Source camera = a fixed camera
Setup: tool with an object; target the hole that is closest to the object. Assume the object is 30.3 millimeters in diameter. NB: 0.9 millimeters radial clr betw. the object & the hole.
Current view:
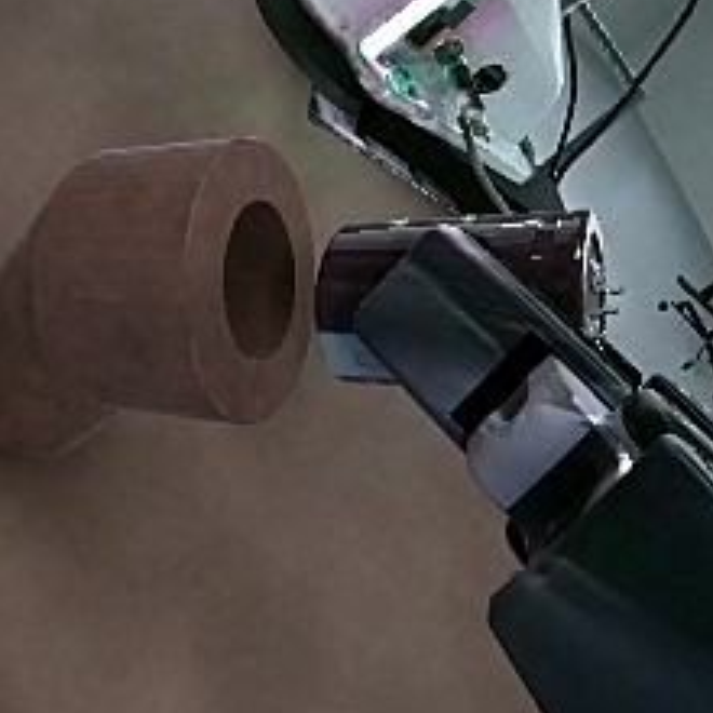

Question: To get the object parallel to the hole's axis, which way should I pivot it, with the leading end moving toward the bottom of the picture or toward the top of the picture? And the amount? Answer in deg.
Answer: 0.6 degrees down

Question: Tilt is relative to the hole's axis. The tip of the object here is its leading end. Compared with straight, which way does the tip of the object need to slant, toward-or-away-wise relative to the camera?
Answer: Toward the camera

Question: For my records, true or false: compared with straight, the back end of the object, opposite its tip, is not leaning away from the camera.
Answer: True

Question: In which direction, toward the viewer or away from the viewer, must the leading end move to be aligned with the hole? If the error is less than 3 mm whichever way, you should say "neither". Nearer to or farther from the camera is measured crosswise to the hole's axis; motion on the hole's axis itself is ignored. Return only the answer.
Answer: neither

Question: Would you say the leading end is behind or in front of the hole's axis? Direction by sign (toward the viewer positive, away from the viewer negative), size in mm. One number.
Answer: -1

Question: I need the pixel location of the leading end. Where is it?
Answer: (352, 303)

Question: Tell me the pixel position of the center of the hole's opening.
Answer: (262, 281)

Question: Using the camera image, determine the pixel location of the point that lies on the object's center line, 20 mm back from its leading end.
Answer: (453, 303)

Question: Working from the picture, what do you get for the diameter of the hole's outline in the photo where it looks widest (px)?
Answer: 162

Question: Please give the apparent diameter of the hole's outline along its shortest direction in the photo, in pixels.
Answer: 72

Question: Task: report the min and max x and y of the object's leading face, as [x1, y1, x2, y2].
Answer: [311, 222, 386, 383]

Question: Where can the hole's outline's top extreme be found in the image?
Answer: (263, 200)

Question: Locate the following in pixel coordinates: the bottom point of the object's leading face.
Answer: (351, 383)

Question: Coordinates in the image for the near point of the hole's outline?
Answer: (223, 279)

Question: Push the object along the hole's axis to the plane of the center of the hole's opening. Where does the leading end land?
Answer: (264, 302)

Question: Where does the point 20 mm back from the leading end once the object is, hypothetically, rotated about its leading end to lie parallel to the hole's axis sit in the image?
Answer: (457, 302)

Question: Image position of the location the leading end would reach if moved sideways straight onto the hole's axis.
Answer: (350, 280)
